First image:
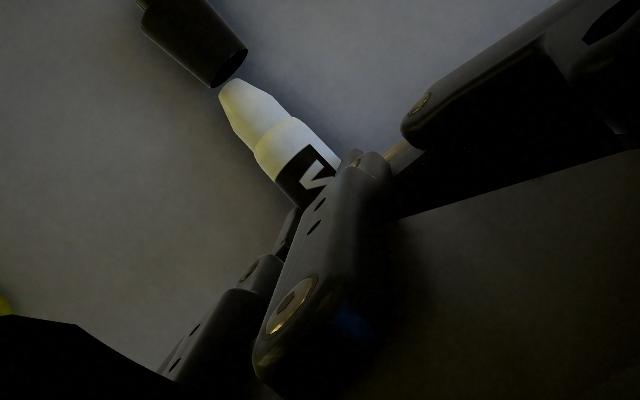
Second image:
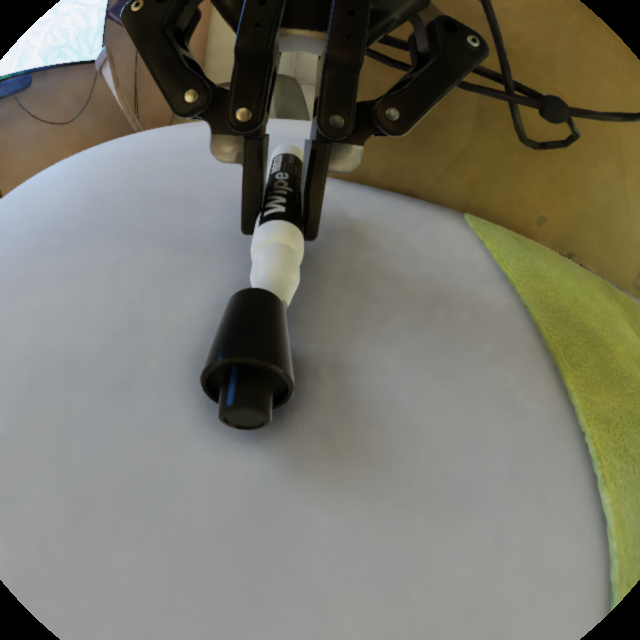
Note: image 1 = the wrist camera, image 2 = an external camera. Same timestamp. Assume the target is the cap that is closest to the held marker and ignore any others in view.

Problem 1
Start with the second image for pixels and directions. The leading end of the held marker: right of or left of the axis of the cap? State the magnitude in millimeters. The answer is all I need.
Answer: right, 4 mm

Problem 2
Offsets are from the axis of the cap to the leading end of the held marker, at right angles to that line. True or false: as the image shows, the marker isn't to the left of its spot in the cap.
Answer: True

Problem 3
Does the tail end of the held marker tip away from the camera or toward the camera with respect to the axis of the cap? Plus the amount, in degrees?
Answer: toward, 10 deg

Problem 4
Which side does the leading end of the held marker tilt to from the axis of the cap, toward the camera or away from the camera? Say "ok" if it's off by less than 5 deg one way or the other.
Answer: away

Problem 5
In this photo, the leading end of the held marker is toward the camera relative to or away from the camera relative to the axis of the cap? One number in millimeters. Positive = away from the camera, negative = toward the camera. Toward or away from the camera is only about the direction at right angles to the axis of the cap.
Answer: +1

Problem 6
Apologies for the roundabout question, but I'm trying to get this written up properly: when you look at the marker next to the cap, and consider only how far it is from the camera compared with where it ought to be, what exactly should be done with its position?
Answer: Move it closer to the camera
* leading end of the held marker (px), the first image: (229, 88)
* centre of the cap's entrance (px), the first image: (228, 67)
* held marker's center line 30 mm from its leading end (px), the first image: (301, 165)
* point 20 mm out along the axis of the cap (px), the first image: (280, 118)
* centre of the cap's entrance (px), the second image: (255, 311)
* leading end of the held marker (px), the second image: (272, 306)
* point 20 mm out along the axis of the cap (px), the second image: (261, 269)
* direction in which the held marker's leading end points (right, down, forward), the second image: [0.05, 0.79, -0.61]
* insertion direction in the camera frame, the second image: [0.08, 0.68, -0.73]
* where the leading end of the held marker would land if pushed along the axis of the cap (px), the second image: (271, 315)
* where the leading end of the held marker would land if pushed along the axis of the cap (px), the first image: (219, 79)
